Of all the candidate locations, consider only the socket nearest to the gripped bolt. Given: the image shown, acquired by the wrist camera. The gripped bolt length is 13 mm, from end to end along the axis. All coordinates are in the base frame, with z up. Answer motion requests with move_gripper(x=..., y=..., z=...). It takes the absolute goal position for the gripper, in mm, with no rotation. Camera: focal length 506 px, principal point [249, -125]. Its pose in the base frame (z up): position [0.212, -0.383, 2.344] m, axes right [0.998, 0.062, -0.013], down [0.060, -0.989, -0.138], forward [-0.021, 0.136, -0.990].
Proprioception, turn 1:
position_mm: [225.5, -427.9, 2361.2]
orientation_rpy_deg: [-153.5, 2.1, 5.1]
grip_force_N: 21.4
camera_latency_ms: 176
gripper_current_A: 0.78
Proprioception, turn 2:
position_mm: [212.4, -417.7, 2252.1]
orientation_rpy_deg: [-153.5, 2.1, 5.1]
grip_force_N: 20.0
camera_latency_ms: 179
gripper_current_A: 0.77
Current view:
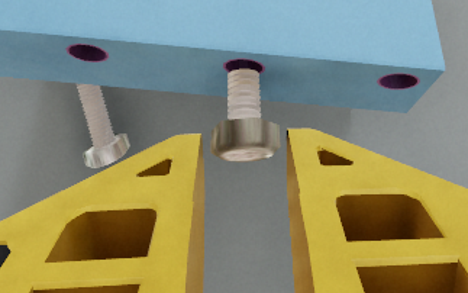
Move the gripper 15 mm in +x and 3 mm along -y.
move_gripper(x=227.4, y=-420.7, z=2252.1)
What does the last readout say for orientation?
[-153.5, 2.1, 5.1]
